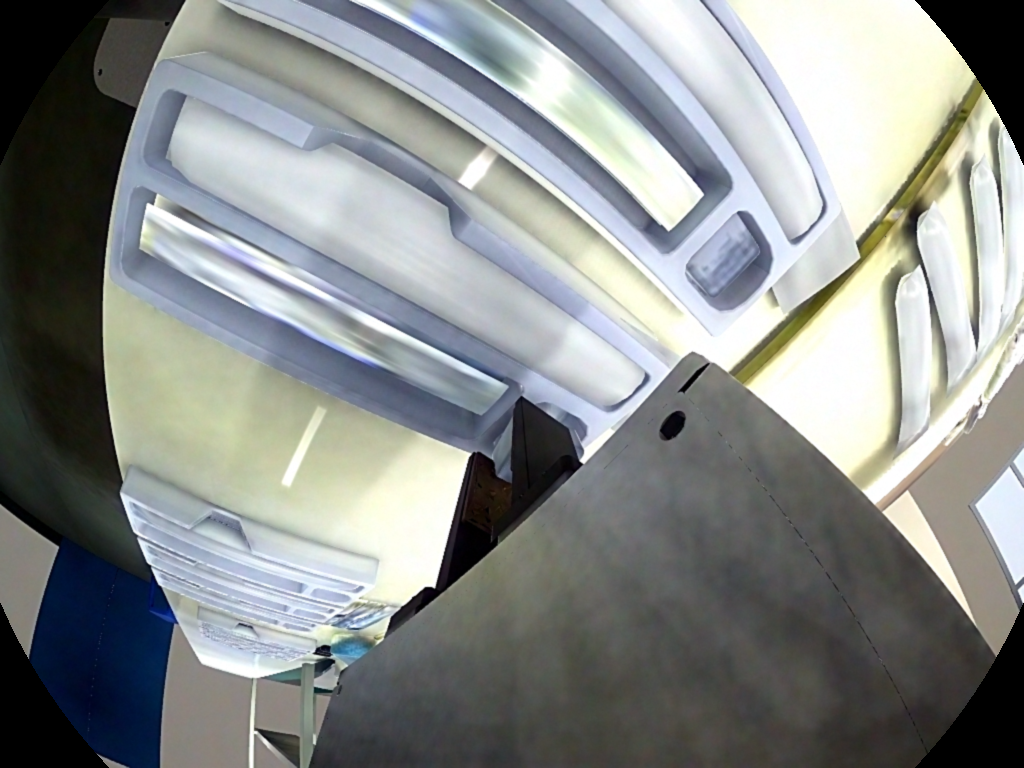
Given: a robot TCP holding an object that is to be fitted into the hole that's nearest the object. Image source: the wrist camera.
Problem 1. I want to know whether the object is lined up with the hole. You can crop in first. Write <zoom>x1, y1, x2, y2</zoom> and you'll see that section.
<zoom>460, 330, 640, 510</zoom>
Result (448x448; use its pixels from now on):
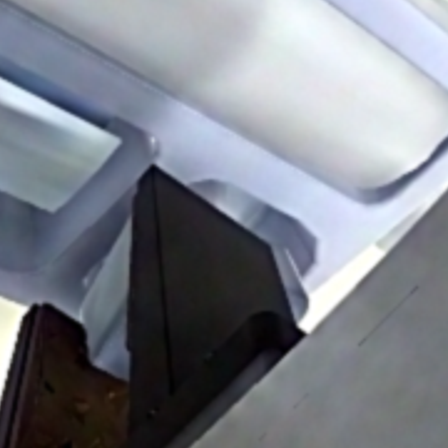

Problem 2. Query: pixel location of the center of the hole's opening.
(203, 268)

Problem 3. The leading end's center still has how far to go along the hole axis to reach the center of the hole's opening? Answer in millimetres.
4.7 mm

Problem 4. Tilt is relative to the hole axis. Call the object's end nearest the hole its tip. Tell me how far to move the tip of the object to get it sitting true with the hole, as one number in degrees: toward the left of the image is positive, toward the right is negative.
-3°

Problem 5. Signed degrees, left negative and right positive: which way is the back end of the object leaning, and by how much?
+3°

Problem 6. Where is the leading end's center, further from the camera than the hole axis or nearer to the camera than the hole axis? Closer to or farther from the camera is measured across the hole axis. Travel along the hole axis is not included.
Nearer

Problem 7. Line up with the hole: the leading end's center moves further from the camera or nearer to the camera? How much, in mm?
Further, 4.3 mm

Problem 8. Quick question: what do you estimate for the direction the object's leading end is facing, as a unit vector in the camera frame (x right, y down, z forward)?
[-0.14, -0.49, 0.86]

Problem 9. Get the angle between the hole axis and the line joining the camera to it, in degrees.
51°

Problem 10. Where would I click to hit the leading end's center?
(182, 278)

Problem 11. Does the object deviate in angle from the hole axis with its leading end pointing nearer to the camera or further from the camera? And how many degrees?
Further, 11°

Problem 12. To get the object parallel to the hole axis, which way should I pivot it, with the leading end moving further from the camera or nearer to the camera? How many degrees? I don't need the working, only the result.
Nearer, 11°

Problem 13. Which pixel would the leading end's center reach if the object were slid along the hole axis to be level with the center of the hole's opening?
(178, 258)

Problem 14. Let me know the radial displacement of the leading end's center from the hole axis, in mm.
6.0 mm
